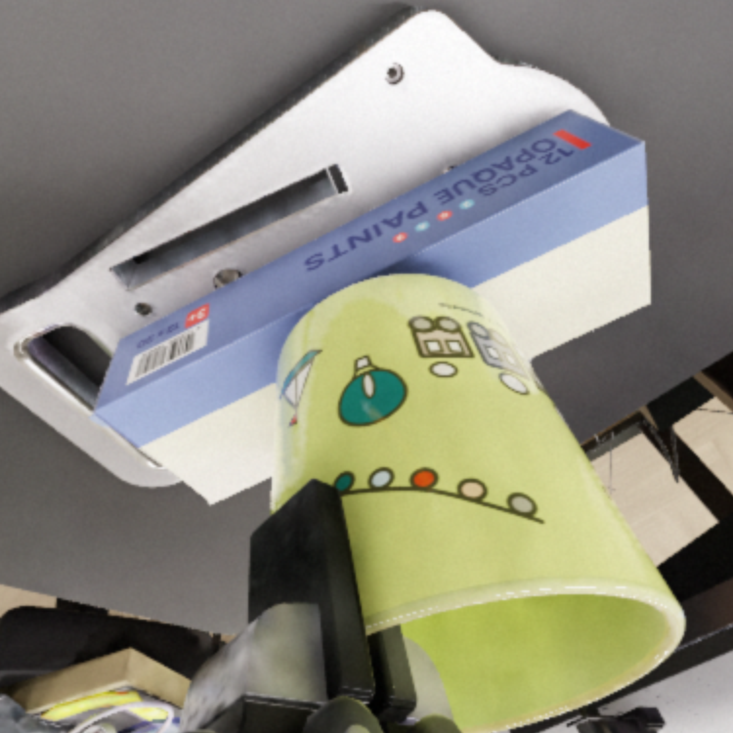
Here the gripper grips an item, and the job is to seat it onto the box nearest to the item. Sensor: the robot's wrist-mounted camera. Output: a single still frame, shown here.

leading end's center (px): [394, 371]
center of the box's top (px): [386, 356]
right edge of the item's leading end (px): [506, 336]
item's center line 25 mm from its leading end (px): [407, 423]
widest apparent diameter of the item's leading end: 232 px
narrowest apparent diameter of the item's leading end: 169 px
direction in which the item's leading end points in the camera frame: [-0.12, -0.61, 0.79]
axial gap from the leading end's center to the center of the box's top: 9.1 mm
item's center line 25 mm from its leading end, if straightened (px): [413, 422]
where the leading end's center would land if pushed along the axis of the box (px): [388, 355]

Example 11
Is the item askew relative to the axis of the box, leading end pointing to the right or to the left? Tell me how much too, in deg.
right, 4°

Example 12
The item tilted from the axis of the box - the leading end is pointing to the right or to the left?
right
